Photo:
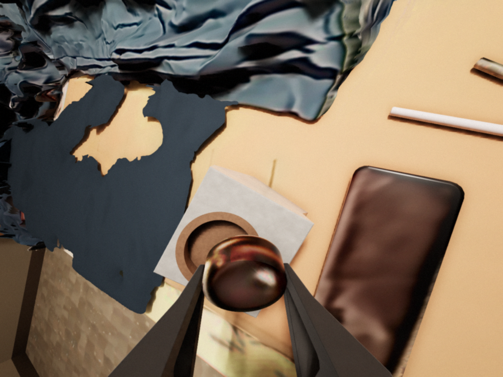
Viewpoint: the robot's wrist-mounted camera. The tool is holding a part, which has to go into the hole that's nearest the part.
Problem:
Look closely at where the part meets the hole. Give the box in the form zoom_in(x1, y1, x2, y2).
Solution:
zoom_in(130, 160, 340, 370)
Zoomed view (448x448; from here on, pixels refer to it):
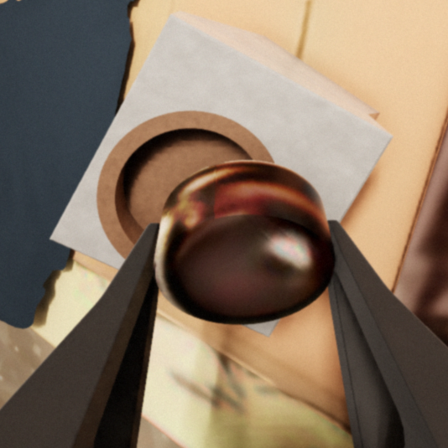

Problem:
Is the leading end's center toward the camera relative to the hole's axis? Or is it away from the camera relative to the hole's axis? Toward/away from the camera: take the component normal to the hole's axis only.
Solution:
toward

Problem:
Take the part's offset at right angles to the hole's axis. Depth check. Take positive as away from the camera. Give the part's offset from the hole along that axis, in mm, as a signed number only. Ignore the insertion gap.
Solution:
-1.9

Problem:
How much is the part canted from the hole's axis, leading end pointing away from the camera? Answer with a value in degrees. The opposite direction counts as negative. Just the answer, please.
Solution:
-21

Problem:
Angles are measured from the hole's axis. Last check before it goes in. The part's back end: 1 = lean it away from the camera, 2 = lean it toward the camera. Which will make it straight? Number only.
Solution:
2

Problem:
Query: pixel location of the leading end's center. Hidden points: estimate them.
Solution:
(243, 219)

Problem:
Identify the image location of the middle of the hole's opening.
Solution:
(190, 199)

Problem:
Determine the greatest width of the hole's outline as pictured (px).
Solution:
150 px

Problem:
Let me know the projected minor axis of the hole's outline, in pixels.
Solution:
138 px

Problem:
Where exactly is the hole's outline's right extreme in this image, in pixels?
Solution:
(264, 202)

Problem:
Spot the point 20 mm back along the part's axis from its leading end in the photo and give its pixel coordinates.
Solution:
(245, 275)

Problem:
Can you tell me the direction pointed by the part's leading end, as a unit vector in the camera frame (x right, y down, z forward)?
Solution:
[-0.05, -0.50, 0.87]

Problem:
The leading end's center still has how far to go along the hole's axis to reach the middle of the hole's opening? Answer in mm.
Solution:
16.3 mm

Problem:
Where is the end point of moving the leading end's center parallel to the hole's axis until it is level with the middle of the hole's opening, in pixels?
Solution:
(242, 196)

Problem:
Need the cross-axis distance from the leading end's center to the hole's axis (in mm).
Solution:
19.1 mm
